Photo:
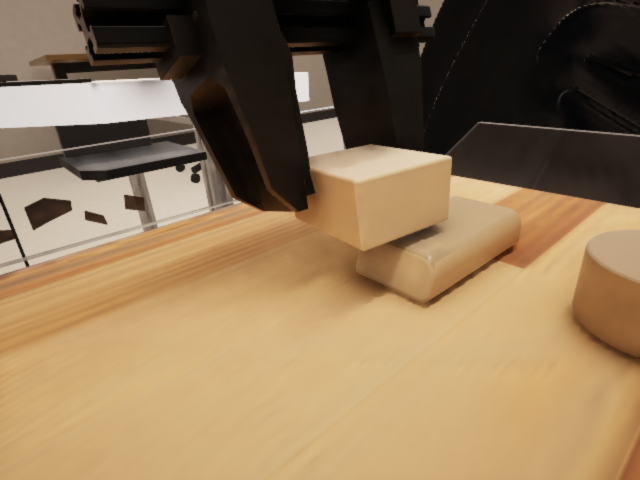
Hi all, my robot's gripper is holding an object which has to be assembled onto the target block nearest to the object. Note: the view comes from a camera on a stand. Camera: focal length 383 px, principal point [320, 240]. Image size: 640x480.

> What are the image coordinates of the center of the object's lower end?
[368, 219]

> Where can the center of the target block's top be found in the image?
[444, 219]

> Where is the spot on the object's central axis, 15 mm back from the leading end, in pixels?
[366, 162]

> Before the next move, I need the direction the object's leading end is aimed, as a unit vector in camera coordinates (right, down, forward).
[0.07, 0.92, 0.40]

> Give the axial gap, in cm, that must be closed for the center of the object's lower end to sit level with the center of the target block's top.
0.21 cm

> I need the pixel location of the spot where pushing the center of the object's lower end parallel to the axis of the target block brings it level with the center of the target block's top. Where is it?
[368, 227]

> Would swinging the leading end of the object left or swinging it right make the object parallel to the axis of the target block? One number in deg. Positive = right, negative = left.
-1

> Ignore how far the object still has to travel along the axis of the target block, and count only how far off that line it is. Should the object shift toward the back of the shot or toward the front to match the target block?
Toward the back

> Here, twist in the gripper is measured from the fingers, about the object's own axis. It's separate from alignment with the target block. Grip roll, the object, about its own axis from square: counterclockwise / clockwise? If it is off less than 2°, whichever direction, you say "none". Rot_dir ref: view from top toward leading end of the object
Clockwise

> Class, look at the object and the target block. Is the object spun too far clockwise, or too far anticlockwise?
clockwise
